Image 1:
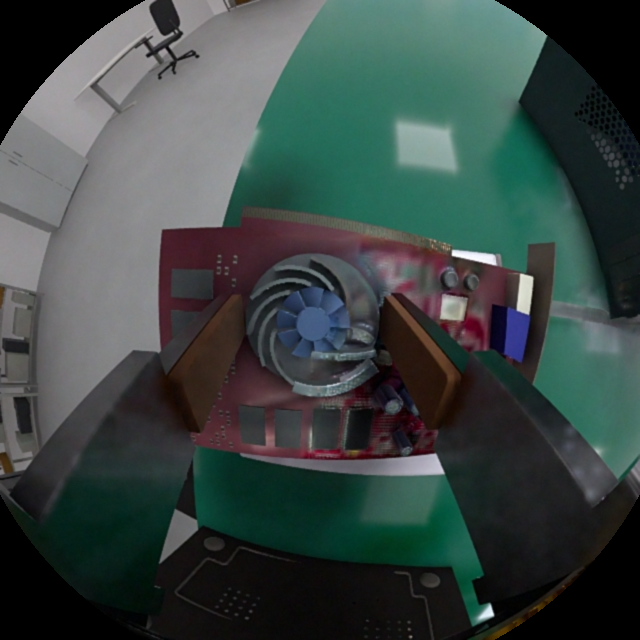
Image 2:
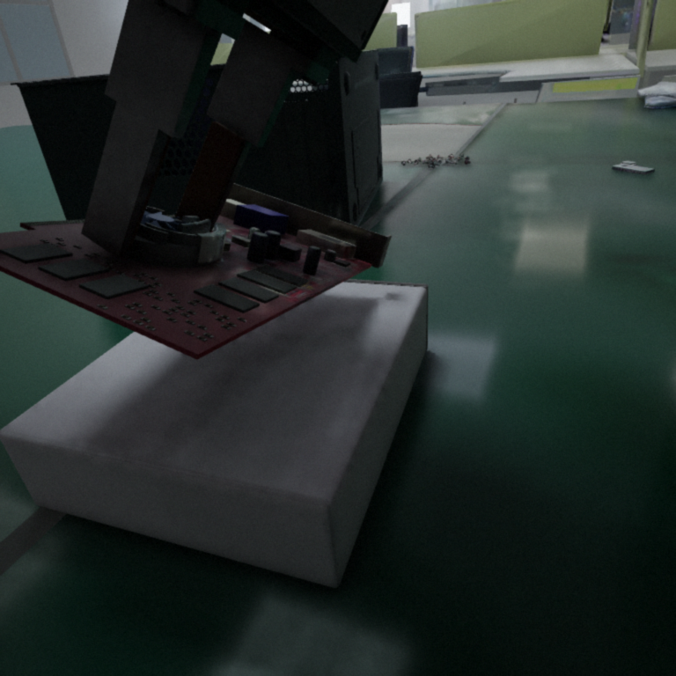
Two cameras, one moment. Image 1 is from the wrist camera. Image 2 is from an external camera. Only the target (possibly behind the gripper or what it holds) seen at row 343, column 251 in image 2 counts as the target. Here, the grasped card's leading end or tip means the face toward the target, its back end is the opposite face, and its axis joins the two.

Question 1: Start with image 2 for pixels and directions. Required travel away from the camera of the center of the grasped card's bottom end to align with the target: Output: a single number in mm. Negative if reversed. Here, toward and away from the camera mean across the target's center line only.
3
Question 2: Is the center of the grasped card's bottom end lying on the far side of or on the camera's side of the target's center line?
Camera's side
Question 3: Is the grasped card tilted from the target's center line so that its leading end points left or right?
Left
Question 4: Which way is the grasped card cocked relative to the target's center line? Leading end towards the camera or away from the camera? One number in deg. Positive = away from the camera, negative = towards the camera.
-1
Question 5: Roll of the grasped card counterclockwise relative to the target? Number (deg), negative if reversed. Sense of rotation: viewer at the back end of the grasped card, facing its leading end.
-1
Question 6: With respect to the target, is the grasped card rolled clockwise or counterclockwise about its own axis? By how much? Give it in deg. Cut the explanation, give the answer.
Clockwise, 1 deg
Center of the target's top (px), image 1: [378, 362]
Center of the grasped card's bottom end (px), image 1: [368, 356]
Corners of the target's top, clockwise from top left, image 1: [252, 246], [501, 254], [491, 470], [239, 457]
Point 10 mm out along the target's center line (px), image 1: [379, 363]
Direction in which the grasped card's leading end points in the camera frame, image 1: [-0.04, -0.18, 0.98]
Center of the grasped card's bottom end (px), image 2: [216, 255]
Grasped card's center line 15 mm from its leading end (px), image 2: [222, 222]
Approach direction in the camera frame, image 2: [0.08, 0.86, 0.50]
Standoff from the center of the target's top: 49 mm
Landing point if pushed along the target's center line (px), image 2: [236, 349]
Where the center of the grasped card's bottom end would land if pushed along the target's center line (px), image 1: [366, 354]
